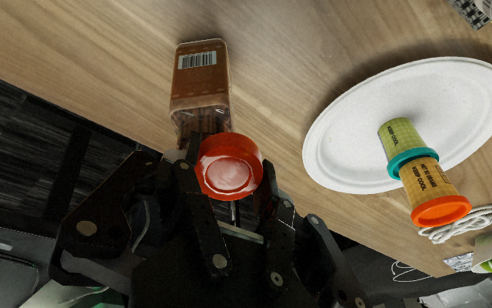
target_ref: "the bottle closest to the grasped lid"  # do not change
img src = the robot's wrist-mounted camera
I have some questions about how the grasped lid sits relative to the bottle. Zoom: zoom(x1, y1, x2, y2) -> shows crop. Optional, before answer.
zoom(110, 60, 300, 250)
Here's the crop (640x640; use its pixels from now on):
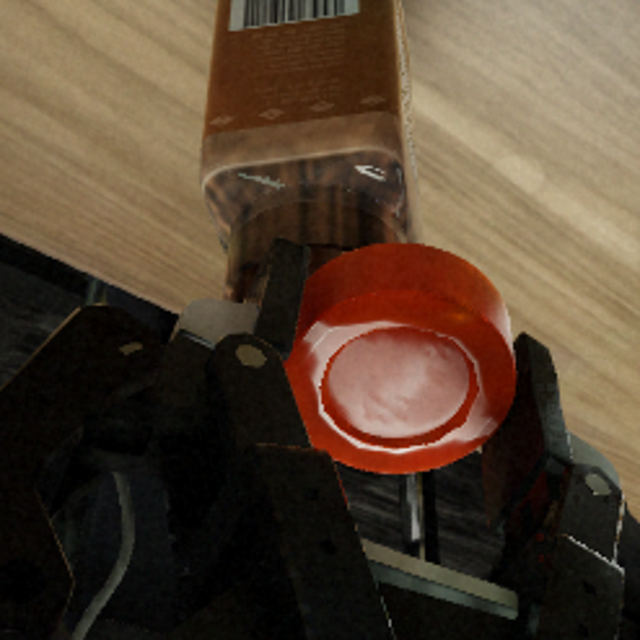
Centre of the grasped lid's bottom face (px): x=397, y=338
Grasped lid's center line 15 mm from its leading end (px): x=399, y=385
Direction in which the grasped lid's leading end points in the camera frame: [-0.06, -0.57, 0.82]
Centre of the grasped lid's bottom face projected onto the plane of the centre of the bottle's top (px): x=396, y=302
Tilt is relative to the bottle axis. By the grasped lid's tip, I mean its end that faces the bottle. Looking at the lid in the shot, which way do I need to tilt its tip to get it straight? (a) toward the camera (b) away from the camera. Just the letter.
a
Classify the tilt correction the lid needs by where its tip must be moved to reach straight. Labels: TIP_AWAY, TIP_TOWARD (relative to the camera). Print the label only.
TIP_TOWARD
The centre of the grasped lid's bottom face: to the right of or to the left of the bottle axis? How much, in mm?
Right, 16 mm
